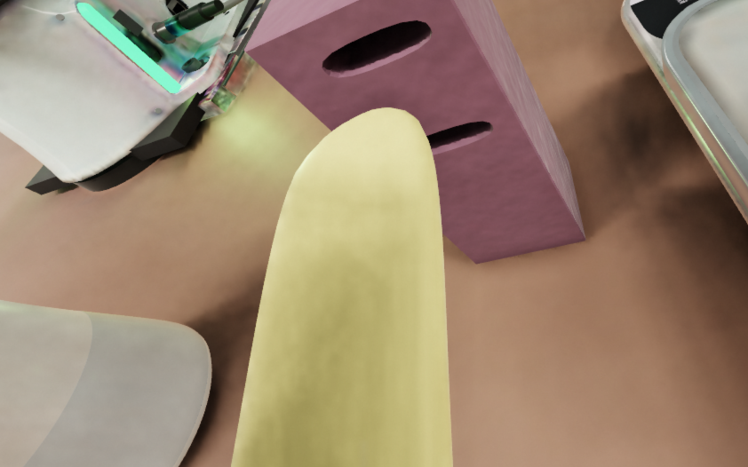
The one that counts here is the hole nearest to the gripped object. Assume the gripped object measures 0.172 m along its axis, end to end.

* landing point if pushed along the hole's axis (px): [375, 49]
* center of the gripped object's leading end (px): [359, 122]
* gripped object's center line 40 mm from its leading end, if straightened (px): [295, 425]
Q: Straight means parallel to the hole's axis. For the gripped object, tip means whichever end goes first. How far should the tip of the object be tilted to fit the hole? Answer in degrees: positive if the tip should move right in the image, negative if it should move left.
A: +4.1°
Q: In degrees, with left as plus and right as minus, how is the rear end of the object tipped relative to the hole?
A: -4.1°
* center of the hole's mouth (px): [375, 50]
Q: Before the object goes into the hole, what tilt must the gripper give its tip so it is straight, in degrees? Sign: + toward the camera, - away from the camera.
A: +13.6°
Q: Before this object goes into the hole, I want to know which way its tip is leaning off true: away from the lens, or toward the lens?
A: Away from the lens
